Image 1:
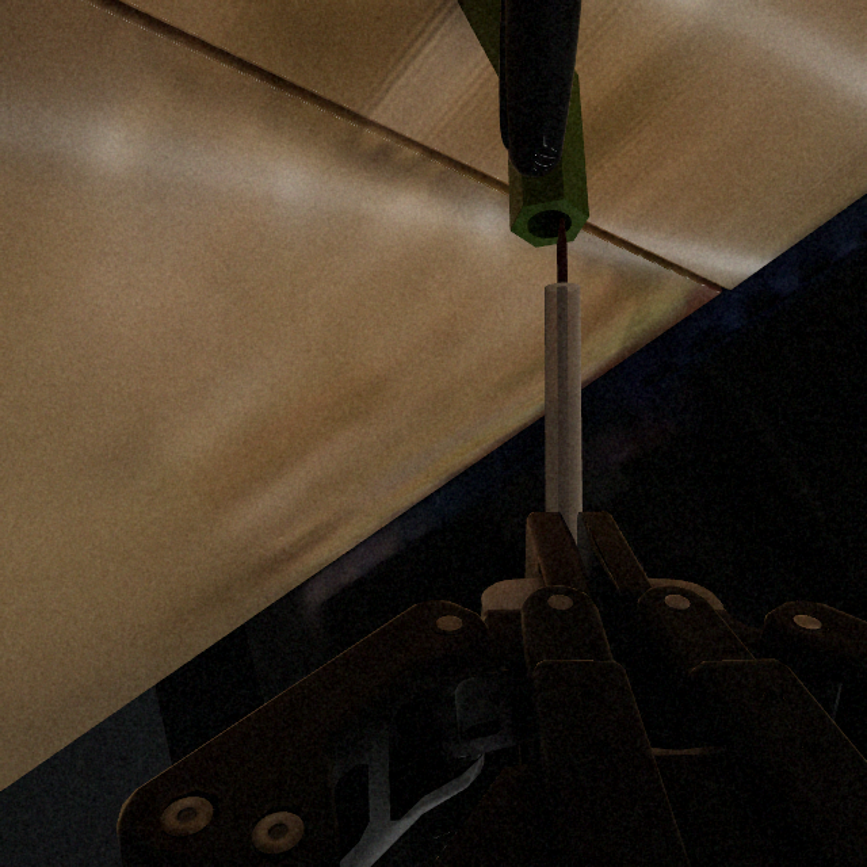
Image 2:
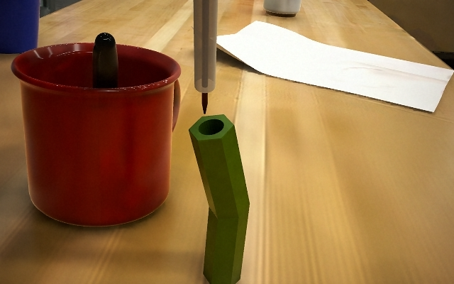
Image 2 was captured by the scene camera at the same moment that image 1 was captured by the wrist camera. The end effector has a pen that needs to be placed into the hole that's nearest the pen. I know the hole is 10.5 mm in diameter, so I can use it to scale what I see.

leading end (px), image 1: (561, 218)
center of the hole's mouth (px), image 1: (549, 224)
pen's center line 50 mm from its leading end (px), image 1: (562, 436)
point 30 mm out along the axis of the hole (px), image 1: (554, 334)
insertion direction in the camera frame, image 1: [0.02, -0.92, 0.39]
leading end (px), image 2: (204, 113)
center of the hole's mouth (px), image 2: (211, 126)
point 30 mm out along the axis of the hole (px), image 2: (196, 61)
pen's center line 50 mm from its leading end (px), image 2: (205, 12)
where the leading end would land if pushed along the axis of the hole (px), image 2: (206, 119)
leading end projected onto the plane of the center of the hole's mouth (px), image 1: (561, 208)
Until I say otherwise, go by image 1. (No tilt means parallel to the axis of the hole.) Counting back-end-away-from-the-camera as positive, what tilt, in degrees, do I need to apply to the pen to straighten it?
-18 degrees
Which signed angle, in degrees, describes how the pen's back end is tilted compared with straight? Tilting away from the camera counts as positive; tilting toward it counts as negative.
+18°
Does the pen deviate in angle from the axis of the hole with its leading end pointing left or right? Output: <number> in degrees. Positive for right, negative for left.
3
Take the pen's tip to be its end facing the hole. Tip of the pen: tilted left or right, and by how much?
Right by 3°
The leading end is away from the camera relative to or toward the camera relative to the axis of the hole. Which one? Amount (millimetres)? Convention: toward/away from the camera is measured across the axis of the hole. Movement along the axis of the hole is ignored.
toward, 5.5 mm
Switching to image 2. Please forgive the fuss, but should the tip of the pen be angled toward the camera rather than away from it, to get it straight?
Yes
